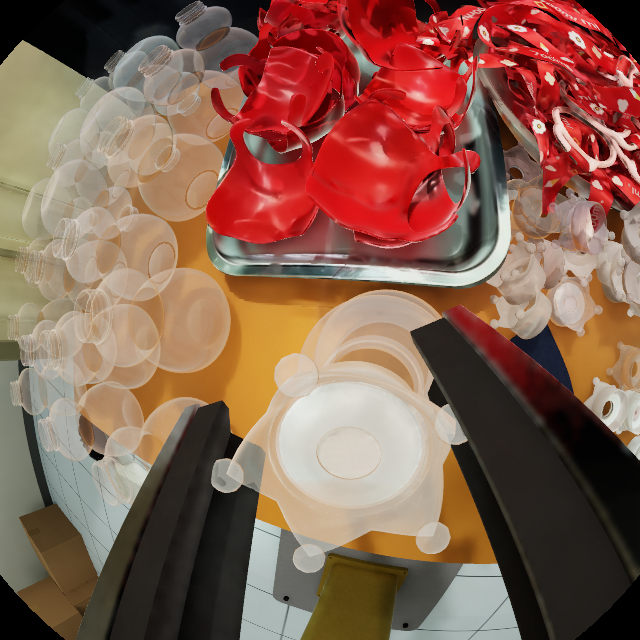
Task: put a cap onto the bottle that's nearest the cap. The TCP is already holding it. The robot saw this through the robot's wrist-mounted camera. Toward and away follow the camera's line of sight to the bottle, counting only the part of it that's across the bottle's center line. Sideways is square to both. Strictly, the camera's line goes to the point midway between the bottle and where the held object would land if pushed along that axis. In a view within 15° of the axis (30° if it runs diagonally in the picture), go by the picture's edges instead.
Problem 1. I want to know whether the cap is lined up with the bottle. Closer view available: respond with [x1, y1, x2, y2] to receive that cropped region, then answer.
[220, 280, 450, 510]
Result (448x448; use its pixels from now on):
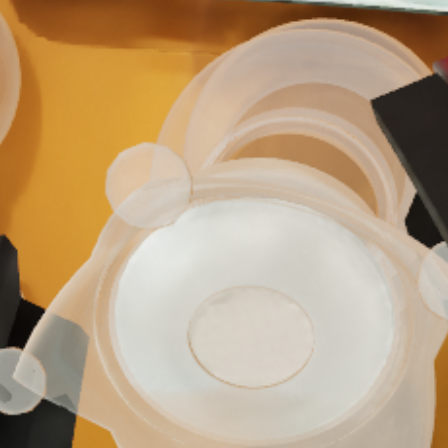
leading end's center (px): (259, 288)
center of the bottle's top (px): (284, 228)
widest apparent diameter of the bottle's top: 208 px
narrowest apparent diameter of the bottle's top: 202 px
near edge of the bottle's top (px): (331, 131)
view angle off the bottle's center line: 15°
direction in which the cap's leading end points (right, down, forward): [0.18, -0.06, 0.98]
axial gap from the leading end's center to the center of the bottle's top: 18.7 mm
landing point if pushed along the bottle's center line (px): (277, 253)
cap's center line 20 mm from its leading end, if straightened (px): (227, 348)

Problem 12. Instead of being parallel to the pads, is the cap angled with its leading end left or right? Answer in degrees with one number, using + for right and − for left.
2

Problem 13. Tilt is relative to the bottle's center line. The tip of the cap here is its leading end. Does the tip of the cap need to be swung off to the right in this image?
Yes.

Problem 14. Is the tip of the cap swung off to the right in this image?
No.

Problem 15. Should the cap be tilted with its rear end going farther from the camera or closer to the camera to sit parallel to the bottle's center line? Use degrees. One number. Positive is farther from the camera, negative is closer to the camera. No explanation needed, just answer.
-2

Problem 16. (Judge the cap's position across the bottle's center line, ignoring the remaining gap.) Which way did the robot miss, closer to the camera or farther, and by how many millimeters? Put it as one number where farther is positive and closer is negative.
+4.6 mm

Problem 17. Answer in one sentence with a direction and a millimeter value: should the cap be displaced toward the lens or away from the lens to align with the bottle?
It should be displaced 4.6 mm toward the lens.
